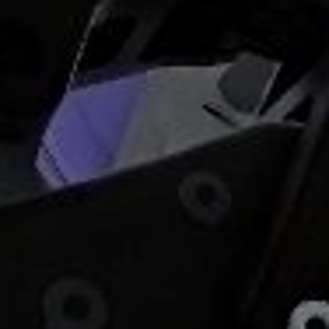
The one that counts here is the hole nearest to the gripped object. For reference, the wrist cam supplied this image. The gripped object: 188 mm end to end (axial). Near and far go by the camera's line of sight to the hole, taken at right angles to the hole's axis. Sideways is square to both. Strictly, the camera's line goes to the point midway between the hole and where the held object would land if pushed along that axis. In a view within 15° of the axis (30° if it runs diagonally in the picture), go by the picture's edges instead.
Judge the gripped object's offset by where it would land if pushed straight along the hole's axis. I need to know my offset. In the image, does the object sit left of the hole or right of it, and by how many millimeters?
Left of it, 3 mm
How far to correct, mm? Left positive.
-3 mm
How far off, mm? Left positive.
3 mm
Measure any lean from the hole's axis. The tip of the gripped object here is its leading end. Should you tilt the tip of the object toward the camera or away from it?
toward
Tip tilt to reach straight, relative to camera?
22° toward the camera.
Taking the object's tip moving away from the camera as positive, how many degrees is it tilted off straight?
22°
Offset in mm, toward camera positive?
-3 mm
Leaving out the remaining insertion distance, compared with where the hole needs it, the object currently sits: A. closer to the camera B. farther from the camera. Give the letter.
B
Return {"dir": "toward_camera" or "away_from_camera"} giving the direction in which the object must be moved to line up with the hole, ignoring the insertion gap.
{"dir": "toward_camera"}
